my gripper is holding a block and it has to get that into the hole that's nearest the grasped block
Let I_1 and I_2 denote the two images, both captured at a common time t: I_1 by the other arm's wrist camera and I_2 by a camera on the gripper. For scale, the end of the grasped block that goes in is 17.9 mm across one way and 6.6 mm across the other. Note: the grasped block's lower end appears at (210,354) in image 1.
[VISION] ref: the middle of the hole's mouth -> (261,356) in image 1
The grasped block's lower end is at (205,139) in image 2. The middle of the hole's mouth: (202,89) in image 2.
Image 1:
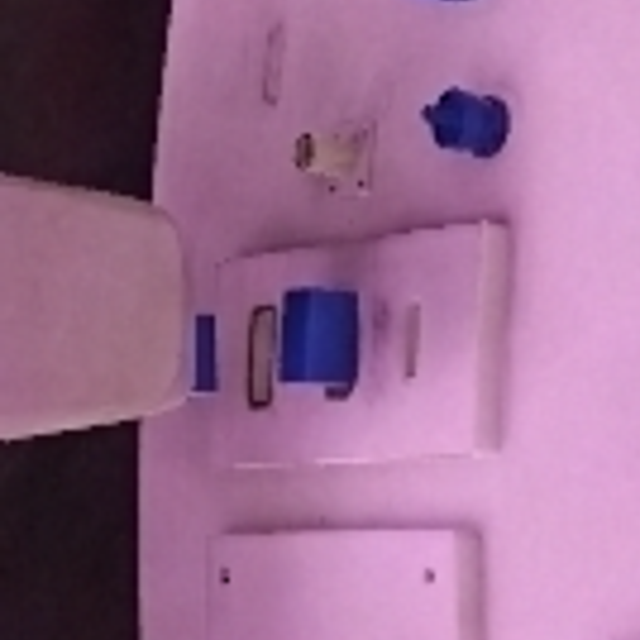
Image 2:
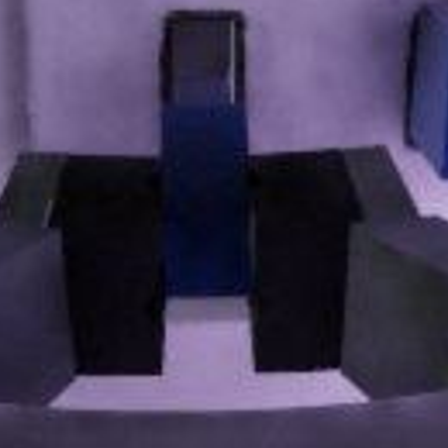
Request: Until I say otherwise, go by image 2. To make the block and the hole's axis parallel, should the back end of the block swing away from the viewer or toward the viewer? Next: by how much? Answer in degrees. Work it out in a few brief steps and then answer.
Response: If it were straight, the block would be seen about 24° from end-on
It's seen about 29° from end-on
Its back end leans 29 - 24 = 5° away from the viewer, so its leading end points toward the viewer
Answer: Toward, 5 deg
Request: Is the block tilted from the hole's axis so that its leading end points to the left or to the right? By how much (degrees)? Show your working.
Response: Leading end at (205,139)
20 mm back along its center line: (208,230)
If it were straight, that would be at (212,215)
The difference has a component of 5.1 px to the left
At about 9.8 px/mm, that's 5.1 / 9.8 = 0.5 mm
Its back end leans asin(0.5 / 20) = 1° that way, so its leading end points to the right
Answer: Right, 1 deg
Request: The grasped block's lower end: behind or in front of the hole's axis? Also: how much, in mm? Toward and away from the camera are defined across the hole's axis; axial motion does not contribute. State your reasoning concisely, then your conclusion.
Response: Image 2: leading end at (205,139), hole at (202,89)
Image 1: leading end at (210,354), hole at (261,356)
Let g be the gap along the axis, d the offset away from image 2's camera, and s the offset to the right in image 2
s ≈ -0.2 mm
In image 2 it looks 6.3 mm out along the axis: 0.36 g + 0.93 d = 6.3
In image 1 it looks 13.7 mm out along the axis: 0.82 g - 0.11 d - 0.56 s = 13.7
Solving: g = 16.6 mm, d = 0.3 mm
Answer: Behind, 0.3 mm
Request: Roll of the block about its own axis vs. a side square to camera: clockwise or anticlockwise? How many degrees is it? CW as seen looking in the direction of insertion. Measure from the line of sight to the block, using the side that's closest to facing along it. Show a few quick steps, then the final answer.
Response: Across its leading end, its midline runs from (179,139) to (231,137)
Square to the camera, that would run from (179,139) to (231,138)
So it's rolled about 0°
Answer: 0 deg
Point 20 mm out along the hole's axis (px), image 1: (199,350)
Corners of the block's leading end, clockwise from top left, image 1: (202,316), (215,313), (218,391), (205,394)
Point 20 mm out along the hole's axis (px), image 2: (208,147)
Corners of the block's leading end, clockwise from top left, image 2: (176,76), (229,74), (233,196), (182,198)
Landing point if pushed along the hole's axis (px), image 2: (201,92)
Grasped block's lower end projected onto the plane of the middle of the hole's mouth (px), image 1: (260,358)
